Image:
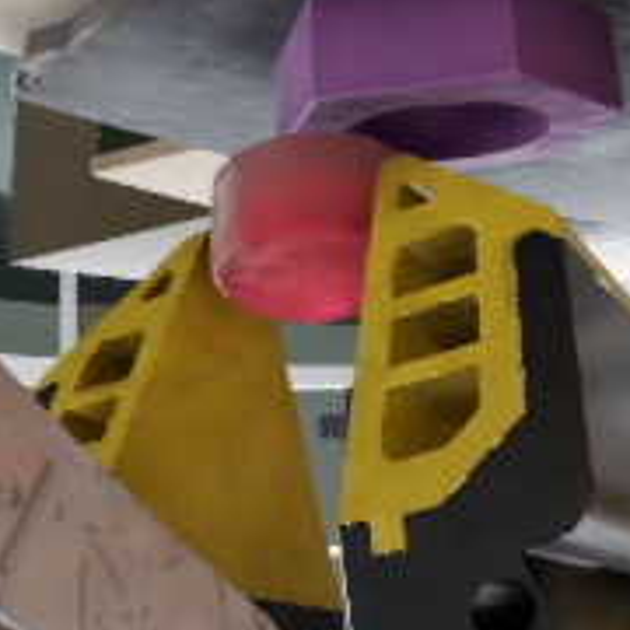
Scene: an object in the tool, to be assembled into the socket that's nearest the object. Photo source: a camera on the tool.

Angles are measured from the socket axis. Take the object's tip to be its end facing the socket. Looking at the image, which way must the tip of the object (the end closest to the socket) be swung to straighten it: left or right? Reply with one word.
right
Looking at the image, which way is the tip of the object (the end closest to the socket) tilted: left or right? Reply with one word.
left
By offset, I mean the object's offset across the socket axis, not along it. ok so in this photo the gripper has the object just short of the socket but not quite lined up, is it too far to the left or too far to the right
too far to the left
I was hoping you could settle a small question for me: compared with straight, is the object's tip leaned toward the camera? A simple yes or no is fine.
No
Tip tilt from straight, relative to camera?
19° away from the camera.
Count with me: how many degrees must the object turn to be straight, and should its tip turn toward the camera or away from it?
19 degrees, toward the camera.
